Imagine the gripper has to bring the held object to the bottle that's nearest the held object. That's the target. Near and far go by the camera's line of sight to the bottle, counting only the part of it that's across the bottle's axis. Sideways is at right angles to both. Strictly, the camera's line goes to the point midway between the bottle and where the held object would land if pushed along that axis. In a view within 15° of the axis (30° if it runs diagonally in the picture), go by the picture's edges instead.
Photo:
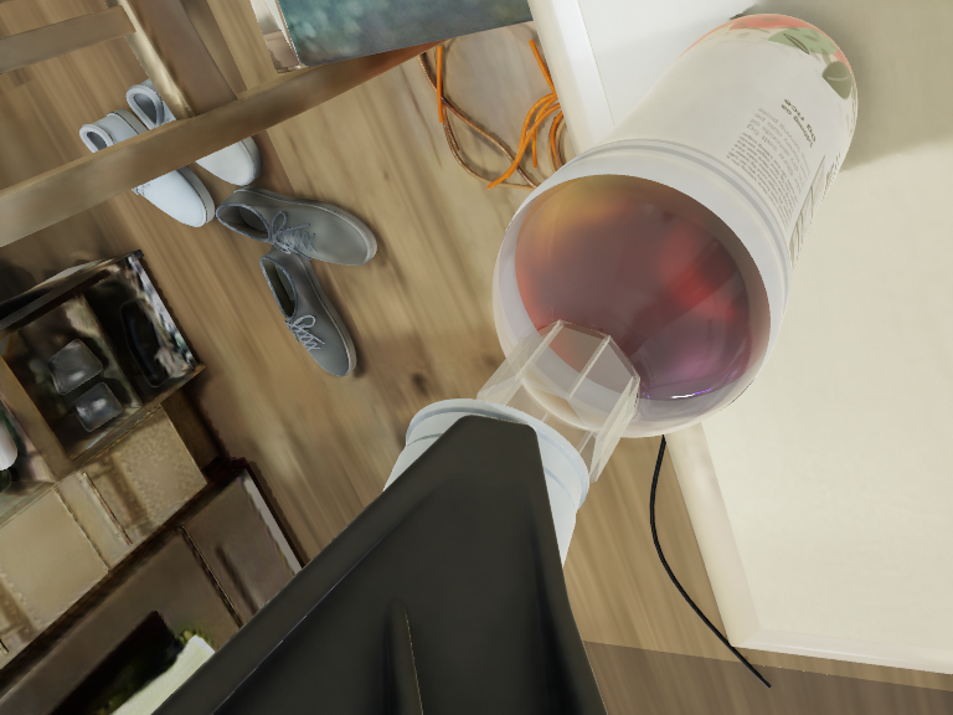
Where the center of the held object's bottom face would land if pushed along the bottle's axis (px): (523, 424)
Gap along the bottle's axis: 10 mm
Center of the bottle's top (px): (535, 437)
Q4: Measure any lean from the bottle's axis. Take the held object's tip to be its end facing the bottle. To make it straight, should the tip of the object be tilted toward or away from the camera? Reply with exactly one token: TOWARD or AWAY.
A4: AWAY
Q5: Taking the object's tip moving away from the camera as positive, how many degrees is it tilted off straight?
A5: -9°
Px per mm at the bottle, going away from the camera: 3.9
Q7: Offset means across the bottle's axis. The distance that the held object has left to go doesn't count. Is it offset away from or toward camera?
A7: Toward
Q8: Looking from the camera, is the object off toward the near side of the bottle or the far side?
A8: Near side
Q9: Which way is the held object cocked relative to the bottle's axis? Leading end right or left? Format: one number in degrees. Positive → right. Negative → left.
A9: -13
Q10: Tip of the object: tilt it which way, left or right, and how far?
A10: 13° to the right
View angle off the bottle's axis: 45°
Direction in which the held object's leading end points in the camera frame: [0.32, -0.73, 0.61]
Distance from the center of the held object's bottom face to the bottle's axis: 3 mm
